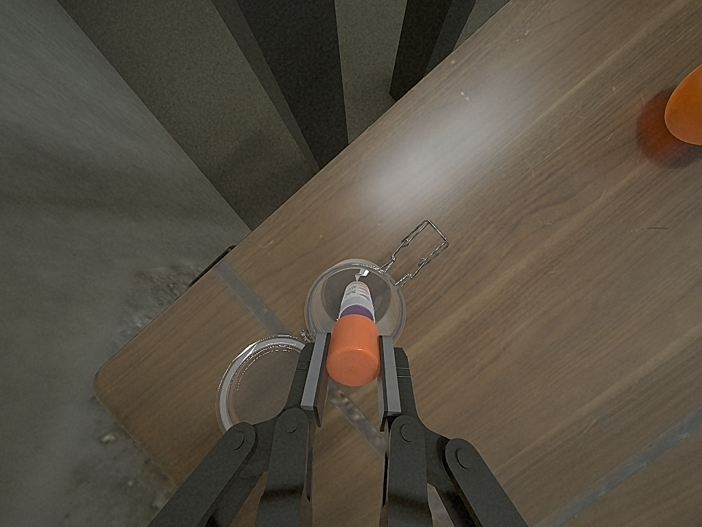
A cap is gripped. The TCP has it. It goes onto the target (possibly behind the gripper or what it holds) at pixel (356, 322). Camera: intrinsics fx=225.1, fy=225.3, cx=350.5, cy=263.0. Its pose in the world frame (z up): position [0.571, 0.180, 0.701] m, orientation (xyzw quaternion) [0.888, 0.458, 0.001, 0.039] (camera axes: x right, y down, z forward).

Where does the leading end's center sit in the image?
(355, 332)
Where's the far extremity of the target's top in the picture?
(355, 340)
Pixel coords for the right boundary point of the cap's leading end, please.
(378, 334)
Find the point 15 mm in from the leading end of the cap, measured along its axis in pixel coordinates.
(353, 353)
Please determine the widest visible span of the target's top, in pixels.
38 px
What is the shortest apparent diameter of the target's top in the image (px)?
36 px
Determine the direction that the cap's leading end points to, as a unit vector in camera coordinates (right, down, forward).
[0.06, -0.43, 0.90]
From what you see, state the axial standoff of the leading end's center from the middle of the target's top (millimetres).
19 mm
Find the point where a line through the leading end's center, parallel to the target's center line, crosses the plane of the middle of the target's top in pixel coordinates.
(355, 322)
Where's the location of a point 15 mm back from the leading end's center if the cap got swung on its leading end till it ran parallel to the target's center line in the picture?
(354, 343)
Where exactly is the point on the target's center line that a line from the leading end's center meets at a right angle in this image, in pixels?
(356, 332)
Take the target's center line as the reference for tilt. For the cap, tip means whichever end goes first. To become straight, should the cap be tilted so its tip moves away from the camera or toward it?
It should be tilted so its tip moves away from the camera.
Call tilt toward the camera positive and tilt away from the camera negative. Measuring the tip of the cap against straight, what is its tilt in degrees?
+21.6°
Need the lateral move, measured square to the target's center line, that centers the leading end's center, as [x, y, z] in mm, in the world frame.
[0.3, 0.6, 0.0]
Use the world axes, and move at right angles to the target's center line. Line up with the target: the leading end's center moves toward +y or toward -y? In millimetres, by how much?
+y, 1 mm
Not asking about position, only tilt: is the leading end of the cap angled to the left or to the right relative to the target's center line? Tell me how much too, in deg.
right, 0.8°
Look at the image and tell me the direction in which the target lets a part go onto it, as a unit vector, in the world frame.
[0.00, 0.00, -1.00]
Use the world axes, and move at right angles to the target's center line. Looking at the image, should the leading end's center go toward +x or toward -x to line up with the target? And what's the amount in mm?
0 mm
